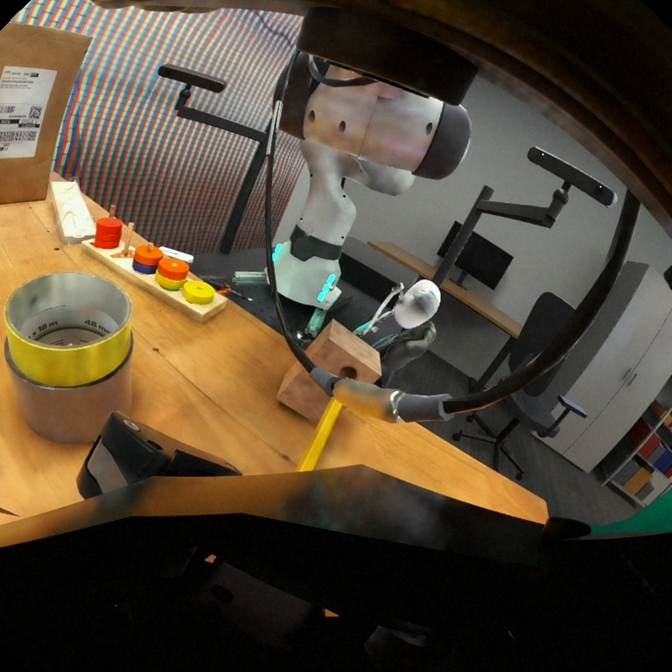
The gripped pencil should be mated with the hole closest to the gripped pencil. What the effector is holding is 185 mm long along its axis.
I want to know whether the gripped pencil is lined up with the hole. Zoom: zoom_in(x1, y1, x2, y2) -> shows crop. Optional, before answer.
zoom_in(310, 340, 410, 440)
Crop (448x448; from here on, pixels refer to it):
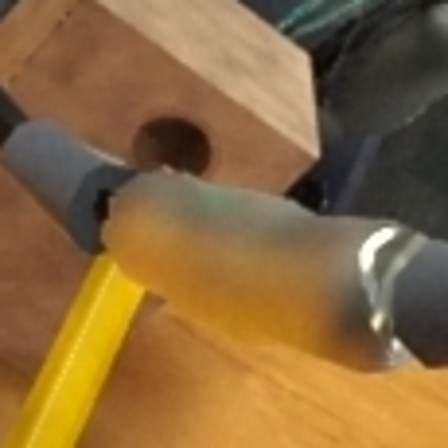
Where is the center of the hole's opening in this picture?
[172, 150]
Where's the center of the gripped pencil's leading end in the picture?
[165, 173]
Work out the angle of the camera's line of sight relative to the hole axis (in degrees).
33.5
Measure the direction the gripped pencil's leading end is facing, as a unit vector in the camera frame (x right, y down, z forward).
[0.32, -0.55, 0.77]
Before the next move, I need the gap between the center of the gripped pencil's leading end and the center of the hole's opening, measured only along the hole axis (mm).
1
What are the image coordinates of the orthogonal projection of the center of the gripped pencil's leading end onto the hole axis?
[172, 154]
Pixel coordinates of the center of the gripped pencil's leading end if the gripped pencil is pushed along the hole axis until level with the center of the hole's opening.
[165, 169]
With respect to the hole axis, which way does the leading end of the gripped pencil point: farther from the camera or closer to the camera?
Closer
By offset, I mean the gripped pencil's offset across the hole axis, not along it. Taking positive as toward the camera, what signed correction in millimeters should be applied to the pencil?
+4 mm
